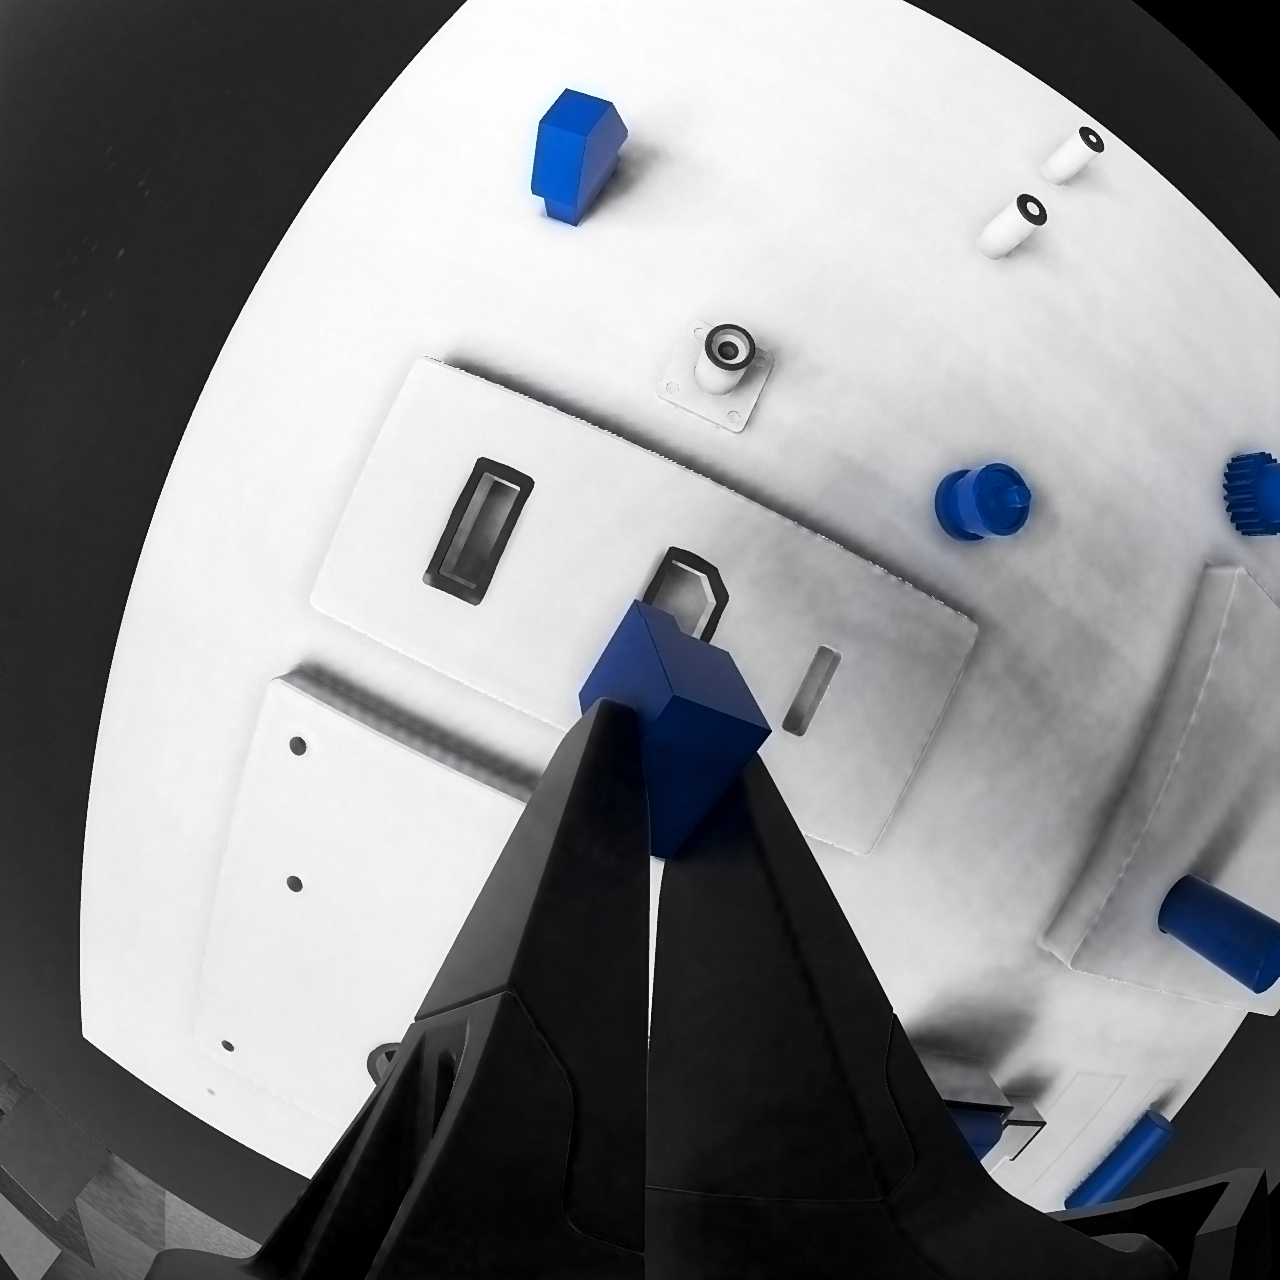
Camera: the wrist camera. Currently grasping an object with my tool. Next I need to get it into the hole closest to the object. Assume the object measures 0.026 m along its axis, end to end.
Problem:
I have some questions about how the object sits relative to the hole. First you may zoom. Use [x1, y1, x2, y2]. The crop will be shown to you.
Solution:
[430, 490, 810, 870]
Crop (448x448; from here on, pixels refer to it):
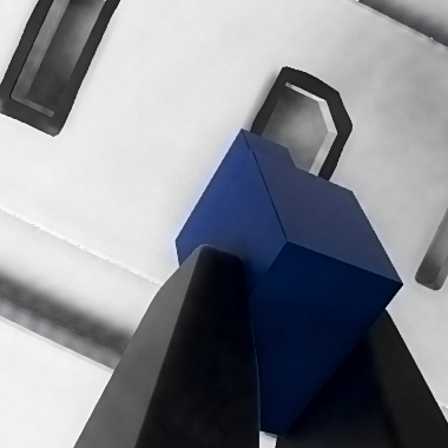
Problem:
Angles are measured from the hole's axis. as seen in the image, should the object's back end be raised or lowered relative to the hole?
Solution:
it should be raised.
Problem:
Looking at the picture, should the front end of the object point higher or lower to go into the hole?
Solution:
lower
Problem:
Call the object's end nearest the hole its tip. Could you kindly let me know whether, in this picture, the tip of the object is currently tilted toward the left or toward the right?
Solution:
The tip is tilted toward the left.
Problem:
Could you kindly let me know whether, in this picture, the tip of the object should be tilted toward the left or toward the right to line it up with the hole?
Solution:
The tip should be tilted toward the right.
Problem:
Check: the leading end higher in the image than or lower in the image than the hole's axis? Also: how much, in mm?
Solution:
3.9 mm lower
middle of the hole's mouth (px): [290, 154]
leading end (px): [237, 198]
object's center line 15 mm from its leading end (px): [262, 277]
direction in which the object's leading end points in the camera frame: [-0.18, -0.50, 0.85]
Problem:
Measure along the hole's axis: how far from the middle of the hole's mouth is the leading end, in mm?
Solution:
Unclear when looking along the axis: roughly 12 to 24 mm. A side view would settle it.
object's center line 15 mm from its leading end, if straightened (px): [240, 217]
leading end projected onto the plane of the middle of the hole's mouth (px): [234, 181]
